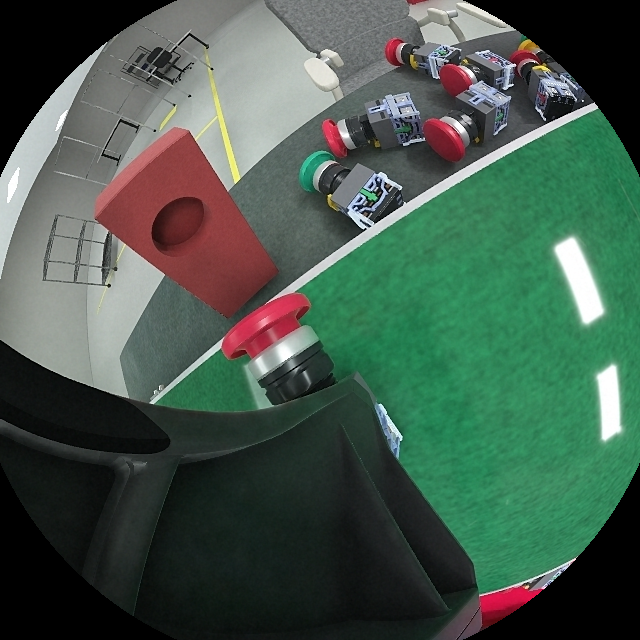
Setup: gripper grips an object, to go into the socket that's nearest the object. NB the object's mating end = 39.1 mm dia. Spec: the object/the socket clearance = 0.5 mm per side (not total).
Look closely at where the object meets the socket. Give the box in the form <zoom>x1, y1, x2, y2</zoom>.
<zoom>80, 100, 390, 410</zoom>
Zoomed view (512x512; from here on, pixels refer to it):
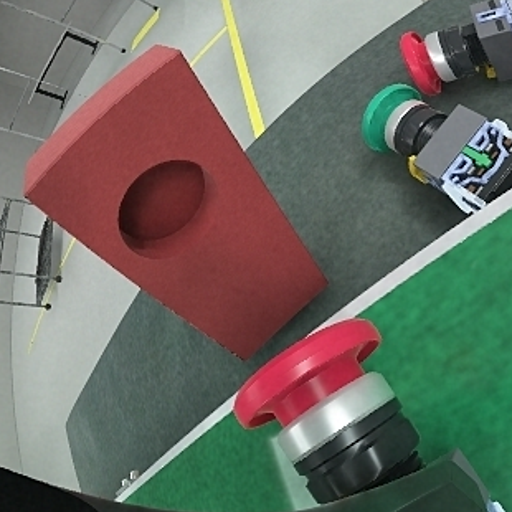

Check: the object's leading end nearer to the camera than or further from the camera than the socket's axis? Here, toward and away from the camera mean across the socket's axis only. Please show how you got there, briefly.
Leading end at [296, 357], socket at [170, 211]
Gap along the axis ≈ 83.7 mm
Pushed straight in, it lands at [179, 209]
Its miss has a component of 4.0 px further from the camera
Scale that way ≈ 2.2 px/mm
Offset = 4.0 / 2.2 = 1.8 mm
So: Further

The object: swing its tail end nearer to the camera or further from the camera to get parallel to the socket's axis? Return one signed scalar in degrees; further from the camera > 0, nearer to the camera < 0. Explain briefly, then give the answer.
If it were straight, the object would be seen about 58° from end-on
It's seen about 77° from end-on
Its tail end leans 77 - 58 = 19° further from the camera, so its leading end points nearer to the camera
So: -19

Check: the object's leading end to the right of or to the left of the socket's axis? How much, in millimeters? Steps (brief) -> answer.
Leading end at [296, 357], socket at [170, 211]
Gap along the axis ≈ 83.7 mm
Pushed straight in, it lands at [179, 209]
Its miss has a component of 9.0 px to the right
Scale that way ≈ 2.73 px/mm
Offset = 9.0 / 2.73 = 3.3 mm
So: Right, 3.3 mm
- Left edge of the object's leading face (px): [235, 397]
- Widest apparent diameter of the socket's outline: 110 px
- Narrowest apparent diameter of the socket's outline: 88 px
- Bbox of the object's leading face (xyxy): [232, 313, 358, 397]
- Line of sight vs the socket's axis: 31°
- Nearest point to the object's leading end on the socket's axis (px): [283, 363]
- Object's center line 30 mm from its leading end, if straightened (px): [377, 450]
